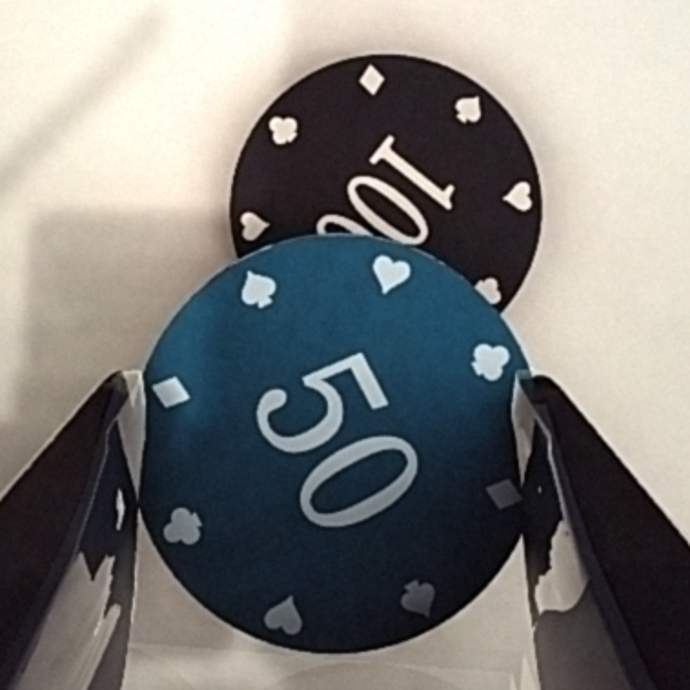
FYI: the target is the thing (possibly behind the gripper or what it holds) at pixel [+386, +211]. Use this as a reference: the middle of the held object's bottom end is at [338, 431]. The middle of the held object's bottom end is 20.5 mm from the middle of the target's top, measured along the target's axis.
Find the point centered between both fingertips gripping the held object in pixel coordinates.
[338, 424]

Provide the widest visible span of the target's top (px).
314

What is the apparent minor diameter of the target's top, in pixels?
307

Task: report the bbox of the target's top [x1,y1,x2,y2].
[229, 55, 543, 363]

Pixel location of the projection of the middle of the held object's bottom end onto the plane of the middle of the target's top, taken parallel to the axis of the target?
[343, 355]

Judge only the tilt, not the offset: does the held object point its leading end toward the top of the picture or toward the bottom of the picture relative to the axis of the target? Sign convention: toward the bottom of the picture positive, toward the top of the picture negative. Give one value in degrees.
6

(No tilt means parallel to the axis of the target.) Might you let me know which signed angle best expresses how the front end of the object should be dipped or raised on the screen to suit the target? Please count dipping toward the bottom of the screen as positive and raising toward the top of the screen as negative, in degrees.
-6°

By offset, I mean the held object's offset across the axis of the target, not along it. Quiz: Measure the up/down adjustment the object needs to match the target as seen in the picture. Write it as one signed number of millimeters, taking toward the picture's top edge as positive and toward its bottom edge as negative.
+18.1 mm

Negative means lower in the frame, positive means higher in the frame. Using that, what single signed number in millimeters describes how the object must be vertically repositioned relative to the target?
+18.1 mm
